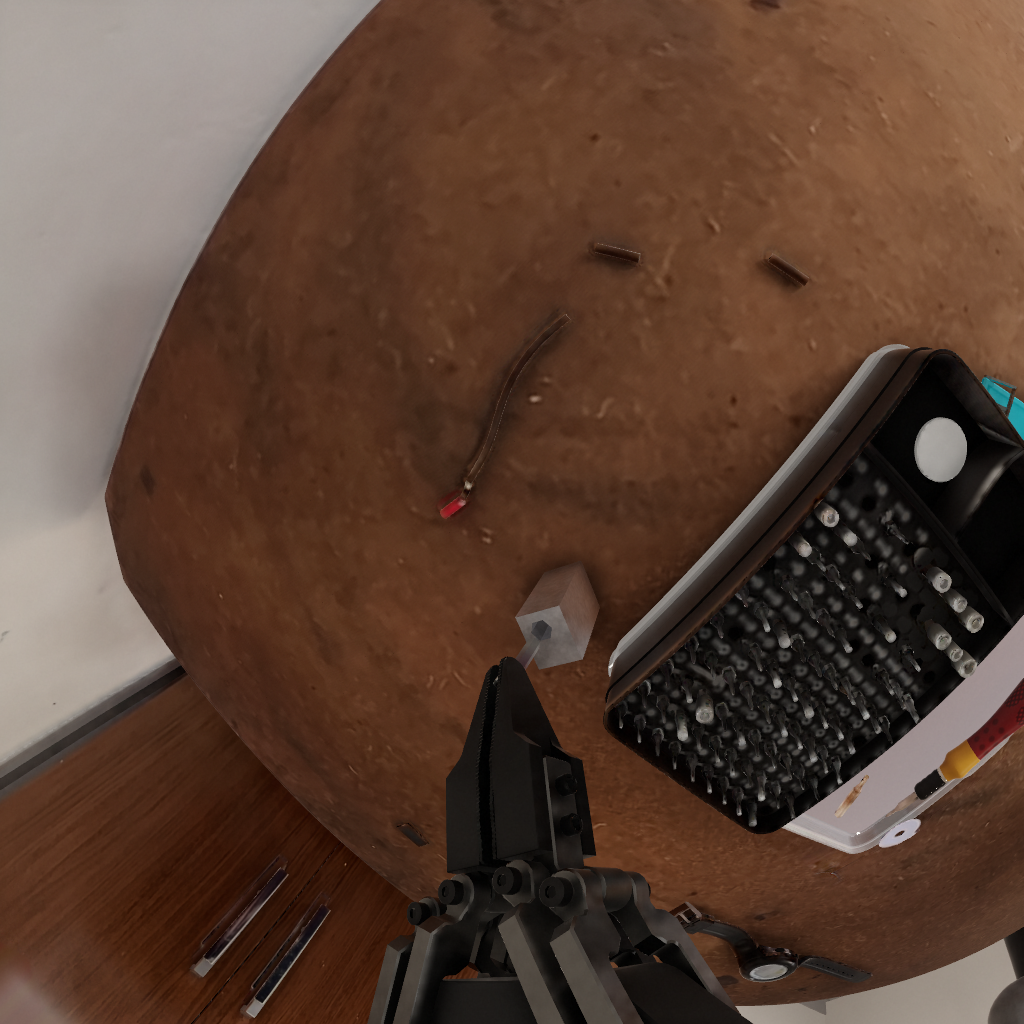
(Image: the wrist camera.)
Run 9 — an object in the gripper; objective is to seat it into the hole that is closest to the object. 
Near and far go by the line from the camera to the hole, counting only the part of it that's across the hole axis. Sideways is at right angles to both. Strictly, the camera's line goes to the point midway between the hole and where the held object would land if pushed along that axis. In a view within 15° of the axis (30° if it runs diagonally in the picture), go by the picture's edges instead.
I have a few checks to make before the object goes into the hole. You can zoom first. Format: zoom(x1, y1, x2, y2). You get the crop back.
zoom(500, 600, 600, 700)
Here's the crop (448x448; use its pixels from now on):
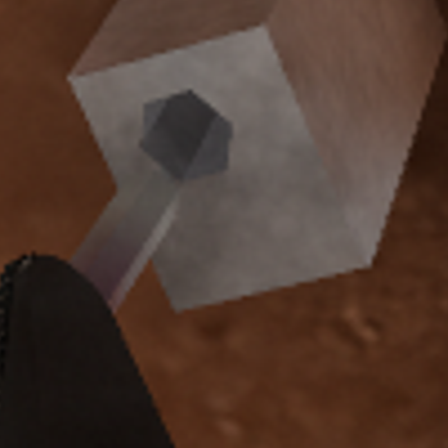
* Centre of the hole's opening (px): (186, 136)
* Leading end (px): (151, 196)
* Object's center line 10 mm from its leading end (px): (108, 261)
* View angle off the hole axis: 31 degrees
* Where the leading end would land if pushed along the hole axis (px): (162, 177)
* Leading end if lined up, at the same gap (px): (176, 155)
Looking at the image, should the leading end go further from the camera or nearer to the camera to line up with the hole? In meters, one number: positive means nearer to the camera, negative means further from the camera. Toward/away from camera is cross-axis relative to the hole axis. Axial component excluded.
+0.0041
